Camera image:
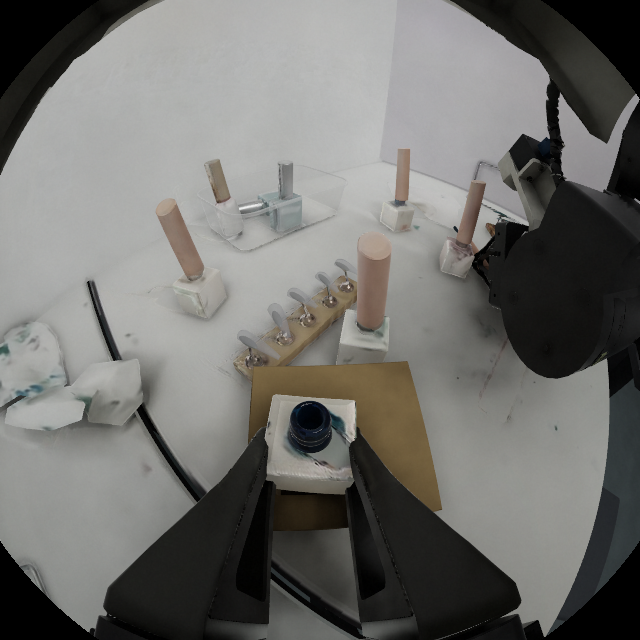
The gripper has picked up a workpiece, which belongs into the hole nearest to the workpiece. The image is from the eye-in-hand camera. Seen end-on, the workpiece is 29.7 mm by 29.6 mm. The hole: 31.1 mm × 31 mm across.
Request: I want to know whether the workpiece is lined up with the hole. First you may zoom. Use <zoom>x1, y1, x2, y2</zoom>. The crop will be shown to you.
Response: <zoom>240, 380, 400, 540</zoom>
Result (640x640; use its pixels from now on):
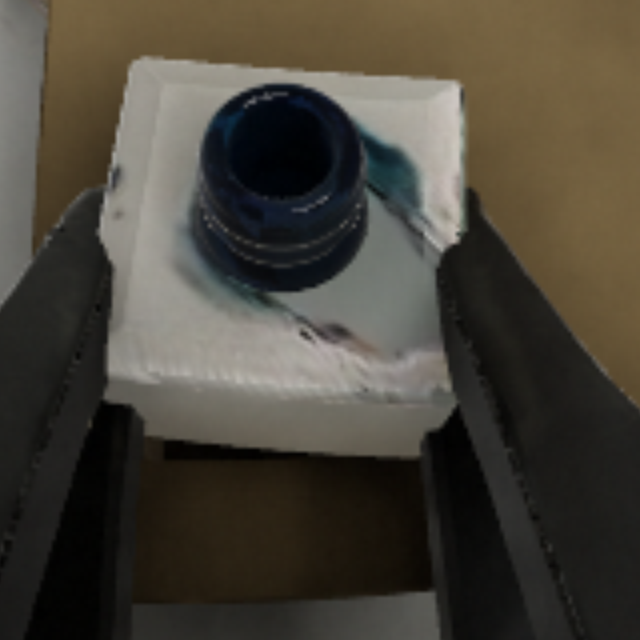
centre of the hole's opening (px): [289, 315]
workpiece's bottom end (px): [285, 315]
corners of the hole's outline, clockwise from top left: [140, 183], [422, 173], [452, 446], [141, 460]
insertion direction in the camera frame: [-0.04, 0.67, 0.74]
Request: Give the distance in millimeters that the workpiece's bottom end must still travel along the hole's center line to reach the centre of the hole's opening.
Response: Can't tell exactly when looking along the axis: probably 0 to 6 mm. A side view would settle it.
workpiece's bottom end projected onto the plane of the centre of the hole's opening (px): [285, 318]
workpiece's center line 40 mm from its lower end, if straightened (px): [292, 195]
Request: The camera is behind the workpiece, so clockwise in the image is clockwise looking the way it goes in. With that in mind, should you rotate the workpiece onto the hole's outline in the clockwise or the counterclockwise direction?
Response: Rotate it in the counterclockwise direction.
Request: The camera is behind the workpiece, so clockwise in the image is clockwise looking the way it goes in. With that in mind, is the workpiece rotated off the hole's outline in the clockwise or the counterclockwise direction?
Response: It's rotated off in the clockwise direction.
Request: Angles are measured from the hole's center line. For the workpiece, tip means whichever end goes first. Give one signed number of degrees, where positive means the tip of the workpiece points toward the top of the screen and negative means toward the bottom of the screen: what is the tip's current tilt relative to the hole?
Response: -5
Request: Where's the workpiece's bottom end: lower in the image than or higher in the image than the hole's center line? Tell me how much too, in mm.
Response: lower, 0.3 mm
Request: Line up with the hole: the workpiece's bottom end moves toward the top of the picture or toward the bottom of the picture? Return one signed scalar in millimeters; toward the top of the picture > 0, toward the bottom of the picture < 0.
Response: 0.3
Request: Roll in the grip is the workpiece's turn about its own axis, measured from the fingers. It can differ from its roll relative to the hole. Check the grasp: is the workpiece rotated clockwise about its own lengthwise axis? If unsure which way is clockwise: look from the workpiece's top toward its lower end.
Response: yes
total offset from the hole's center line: 0.5 mm
